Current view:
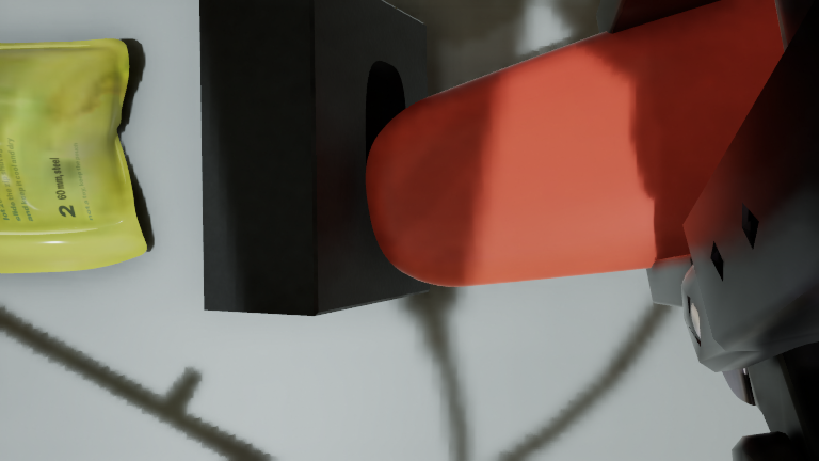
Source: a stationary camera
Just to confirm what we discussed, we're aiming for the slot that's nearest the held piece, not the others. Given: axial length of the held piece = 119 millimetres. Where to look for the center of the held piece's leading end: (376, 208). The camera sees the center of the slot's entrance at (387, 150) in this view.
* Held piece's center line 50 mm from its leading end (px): (633, 150)
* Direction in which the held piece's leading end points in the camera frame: [-0.89, 0.18, 0.43]
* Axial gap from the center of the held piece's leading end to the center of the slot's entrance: 3.8 mm
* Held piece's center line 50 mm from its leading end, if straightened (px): (638, 202)
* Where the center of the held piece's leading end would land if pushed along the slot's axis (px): (359, 209)

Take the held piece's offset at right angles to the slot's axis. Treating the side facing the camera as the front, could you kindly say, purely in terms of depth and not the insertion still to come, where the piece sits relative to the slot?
In front of it

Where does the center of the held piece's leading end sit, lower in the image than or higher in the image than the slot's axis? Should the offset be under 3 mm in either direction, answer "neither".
Lower

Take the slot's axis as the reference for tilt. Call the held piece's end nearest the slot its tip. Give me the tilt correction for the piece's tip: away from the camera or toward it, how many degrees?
Away from the camera, 2°

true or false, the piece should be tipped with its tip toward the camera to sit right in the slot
false
